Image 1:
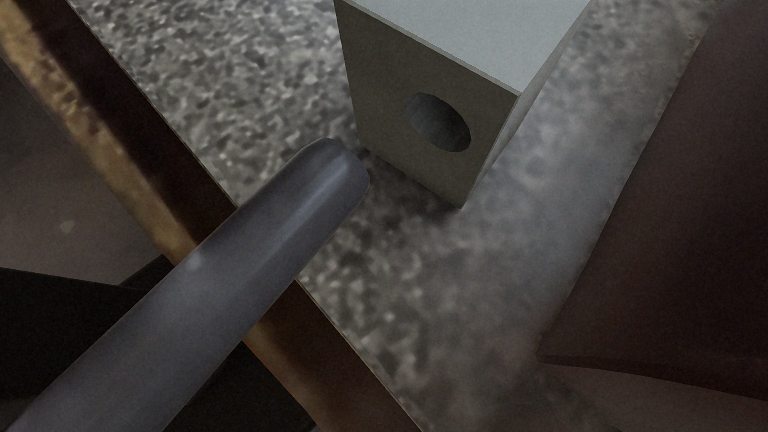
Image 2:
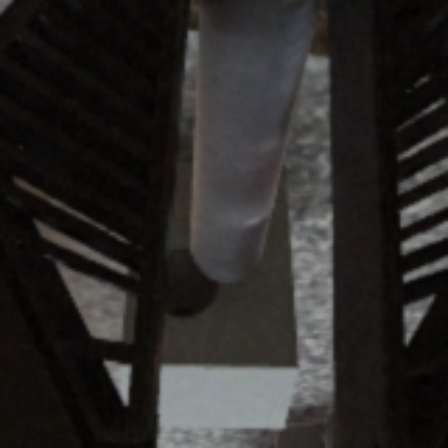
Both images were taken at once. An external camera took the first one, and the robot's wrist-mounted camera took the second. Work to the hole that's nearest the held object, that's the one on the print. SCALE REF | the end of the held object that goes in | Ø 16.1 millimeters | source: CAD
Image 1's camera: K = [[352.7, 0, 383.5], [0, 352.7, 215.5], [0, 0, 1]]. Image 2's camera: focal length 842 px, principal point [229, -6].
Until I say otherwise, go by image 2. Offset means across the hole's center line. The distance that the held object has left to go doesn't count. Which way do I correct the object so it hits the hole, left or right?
left
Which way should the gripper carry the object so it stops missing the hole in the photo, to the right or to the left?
It should carry it to the left.
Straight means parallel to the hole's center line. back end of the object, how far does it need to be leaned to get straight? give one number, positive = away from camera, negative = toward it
+7.9°
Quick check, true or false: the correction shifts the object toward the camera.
False
